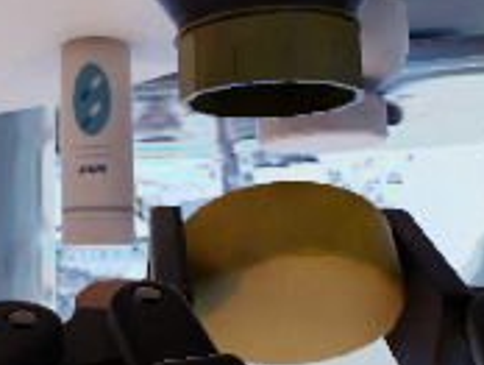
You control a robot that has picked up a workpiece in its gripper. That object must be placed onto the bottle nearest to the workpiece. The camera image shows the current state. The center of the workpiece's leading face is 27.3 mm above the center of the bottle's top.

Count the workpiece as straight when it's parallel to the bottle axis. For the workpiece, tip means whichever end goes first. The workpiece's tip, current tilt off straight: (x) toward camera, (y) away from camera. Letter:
y
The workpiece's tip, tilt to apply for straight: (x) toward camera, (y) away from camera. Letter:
x
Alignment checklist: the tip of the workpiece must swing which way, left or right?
right
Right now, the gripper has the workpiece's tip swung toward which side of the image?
Left
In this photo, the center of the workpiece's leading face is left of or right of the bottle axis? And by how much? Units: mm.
right, 0.1 mm
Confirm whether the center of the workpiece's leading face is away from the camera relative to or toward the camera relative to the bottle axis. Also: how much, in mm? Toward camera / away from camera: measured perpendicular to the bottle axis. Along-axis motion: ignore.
Hard to tell from this view: probably between 2.0 mm toward and 10.0 mm away. A closer look or another angle would help.
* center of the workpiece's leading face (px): (279, 242)
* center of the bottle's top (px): (270, 102)
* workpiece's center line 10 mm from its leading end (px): (285, 287)
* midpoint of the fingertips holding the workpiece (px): (271, 245)
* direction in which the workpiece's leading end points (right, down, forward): [0.04, -0.73, 0.68]
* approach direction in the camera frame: [-0.02, -0.98, 0.20]
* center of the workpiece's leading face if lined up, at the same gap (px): (278, 241)
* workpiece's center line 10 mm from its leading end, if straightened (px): (282, 294)
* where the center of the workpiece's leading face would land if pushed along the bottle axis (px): (270, 106)
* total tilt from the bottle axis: 32 degrees
